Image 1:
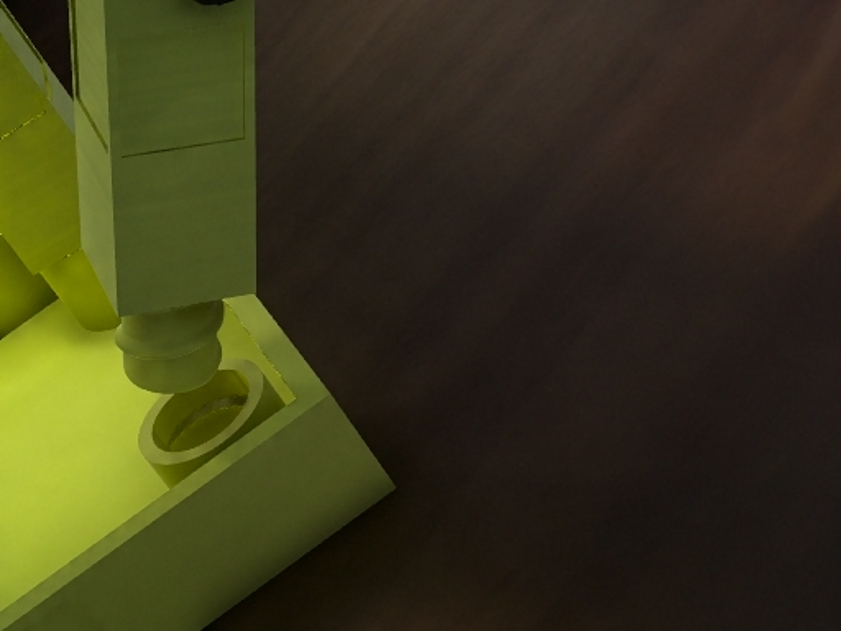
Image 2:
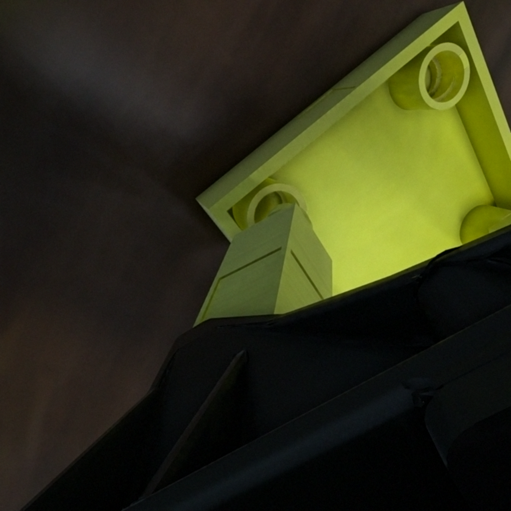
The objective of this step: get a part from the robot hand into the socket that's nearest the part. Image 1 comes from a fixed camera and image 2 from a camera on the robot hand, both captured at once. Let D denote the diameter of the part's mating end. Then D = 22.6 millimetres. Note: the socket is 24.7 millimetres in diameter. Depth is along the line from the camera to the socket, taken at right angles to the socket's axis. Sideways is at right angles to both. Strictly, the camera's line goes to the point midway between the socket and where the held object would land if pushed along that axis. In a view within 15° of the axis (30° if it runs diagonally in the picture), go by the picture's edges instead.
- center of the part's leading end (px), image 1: x=171, y=368
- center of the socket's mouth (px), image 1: x=200, y=410
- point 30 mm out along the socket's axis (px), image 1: x=128, y=314
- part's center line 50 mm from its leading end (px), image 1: x=165, y=167
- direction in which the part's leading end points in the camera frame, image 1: [-0.03, 0.84, 0.54]
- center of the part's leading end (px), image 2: x=287, y=222
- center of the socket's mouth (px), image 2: x=277, y=215
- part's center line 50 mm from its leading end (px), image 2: x=276, y=277
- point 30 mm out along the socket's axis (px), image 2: x=303, y=230
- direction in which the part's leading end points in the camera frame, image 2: [0.15, -0.47, 0.87]
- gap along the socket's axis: 12.5 mm
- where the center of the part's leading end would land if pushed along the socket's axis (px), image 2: x=278, y=217
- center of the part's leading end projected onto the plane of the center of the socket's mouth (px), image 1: x=200, y=408
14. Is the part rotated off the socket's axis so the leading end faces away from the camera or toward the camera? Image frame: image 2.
away
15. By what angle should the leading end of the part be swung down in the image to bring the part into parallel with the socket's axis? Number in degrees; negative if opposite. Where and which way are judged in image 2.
23
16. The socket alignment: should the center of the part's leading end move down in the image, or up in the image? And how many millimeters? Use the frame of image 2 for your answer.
up, 0.6 mm
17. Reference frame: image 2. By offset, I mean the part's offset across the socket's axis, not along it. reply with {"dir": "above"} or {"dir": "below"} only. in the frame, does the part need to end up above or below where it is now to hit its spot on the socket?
{"dir": "above"}
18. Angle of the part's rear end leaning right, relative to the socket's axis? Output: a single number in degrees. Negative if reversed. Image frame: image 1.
28
